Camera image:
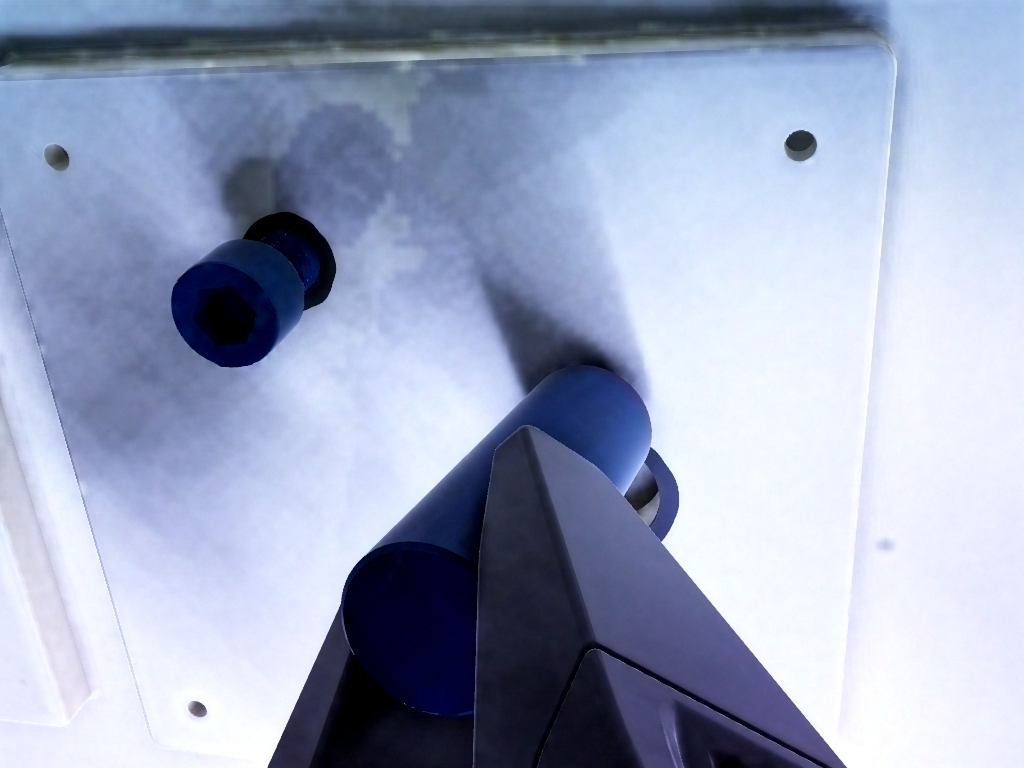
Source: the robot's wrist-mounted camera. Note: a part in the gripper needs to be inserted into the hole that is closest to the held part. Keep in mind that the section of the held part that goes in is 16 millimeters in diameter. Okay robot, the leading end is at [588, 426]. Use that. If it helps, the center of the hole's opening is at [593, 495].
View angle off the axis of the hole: 33°
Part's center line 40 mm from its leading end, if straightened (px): [525, 637]
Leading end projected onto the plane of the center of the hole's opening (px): [592, 412]

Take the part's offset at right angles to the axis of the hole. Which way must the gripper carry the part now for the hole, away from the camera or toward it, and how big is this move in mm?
Away from the camera, 11.8 mm.

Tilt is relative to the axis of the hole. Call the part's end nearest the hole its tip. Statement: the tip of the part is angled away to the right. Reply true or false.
true

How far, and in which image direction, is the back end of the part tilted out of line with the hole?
9° to the left

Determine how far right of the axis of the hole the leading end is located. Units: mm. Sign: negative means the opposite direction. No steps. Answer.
-3.0

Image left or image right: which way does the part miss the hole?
Image left

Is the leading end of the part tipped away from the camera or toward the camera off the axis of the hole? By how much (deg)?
Away, 5°

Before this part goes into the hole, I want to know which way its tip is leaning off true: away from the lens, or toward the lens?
Away from the lens
